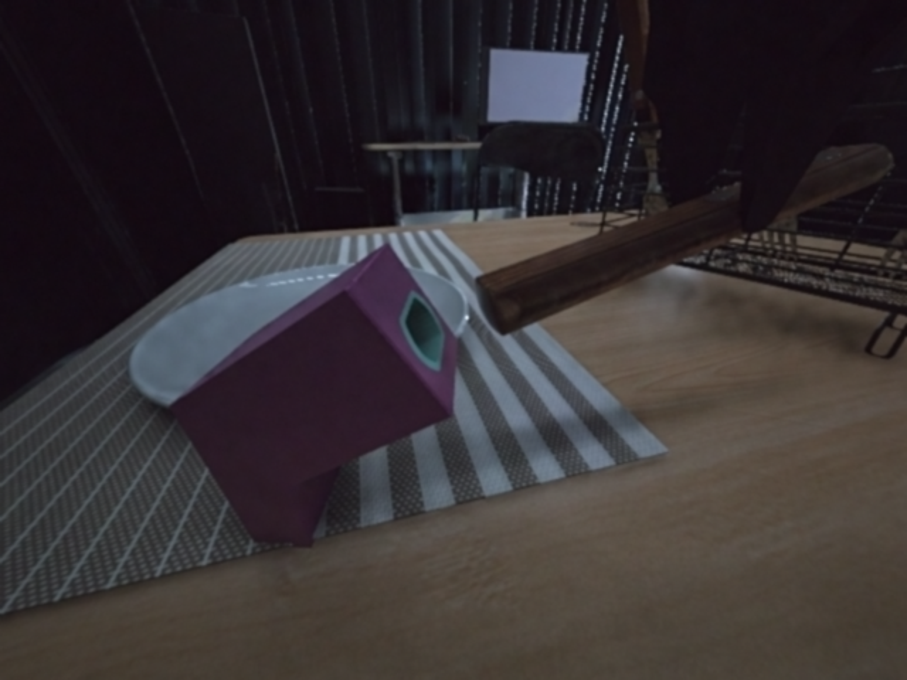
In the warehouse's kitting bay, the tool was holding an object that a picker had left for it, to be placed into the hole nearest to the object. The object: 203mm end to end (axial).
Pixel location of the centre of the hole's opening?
[424, 328]

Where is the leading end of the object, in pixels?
[480, 308]

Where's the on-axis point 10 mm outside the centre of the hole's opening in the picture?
[458, 310]

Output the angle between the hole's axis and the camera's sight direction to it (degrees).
69 degrees

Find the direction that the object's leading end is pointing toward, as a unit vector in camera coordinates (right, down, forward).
[-0.94, 0.35, -0.01]

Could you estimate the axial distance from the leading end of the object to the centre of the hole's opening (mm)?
15 mm

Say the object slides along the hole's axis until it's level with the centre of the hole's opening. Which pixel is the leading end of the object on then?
[431, 335]

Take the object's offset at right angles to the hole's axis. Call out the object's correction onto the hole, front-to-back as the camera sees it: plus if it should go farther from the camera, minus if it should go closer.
-2 mm

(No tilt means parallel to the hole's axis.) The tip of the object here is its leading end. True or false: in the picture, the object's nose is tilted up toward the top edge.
True

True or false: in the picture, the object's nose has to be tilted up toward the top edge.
False

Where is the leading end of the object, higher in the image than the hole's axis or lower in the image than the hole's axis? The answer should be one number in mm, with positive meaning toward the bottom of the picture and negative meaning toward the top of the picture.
2

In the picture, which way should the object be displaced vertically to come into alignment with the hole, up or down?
Up

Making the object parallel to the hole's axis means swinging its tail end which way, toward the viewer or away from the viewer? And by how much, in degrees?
Toward, 18 degrees

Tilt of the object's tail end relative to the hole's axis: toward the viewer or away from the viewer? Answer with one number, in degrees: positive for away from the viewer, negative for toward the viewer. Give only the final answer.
18
